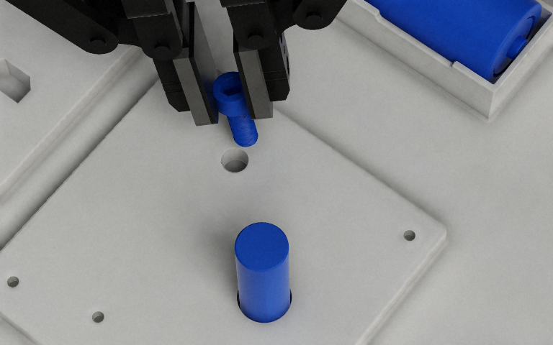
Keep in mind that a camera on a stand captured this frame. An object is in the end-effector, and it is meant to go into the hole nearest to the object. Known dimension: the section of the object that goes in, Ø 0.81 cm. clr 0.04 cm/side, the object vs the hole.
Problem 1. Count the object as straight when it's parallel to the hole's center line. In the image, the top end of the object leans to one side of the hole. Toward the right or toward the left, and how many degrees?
Toward the left, 8°
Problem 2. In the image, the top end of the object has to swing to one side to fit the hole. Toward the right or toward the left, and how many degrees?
Toward the right, 8°
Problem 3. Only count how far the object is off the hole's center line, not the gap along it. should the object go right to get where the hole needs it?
no
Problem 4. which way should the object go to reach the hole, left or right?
left
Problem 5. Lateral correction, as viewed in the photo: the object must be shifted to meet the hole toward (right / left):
Left
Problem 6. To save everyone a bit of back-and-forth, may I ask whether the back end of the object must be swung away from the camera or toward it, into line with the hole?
Toward
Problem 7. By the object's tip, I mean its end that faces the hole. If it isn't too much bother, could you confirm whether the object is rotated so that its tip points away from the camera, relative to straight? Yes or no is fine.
No
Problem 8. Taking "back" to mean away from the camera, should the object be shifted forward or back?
forward
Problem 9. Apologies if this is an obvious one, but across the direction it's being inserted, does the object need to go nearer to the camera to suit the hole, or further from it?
nearer
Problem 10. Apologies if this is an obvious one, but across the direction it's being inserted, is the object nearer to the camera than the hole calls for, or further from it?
further
